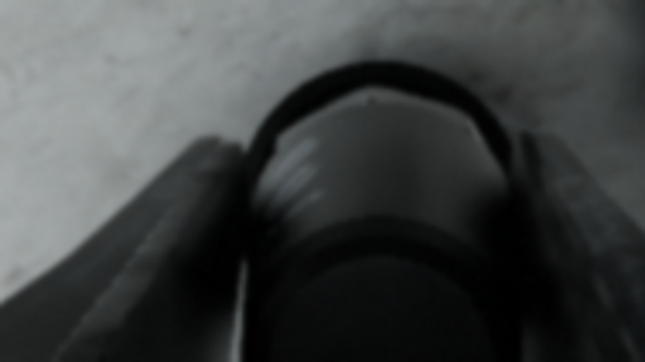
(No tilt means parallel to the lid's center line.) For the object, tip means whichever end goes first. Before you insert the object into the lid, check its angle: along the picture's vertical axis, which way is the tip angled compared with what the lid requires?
Up
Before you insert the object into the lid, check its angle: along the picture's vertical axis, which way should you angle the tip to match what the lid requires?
Down
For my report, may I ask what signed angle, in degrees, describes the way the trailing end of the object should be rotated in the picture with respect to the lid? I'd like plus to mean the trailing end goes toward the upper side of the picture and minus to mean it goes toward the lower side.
+12°
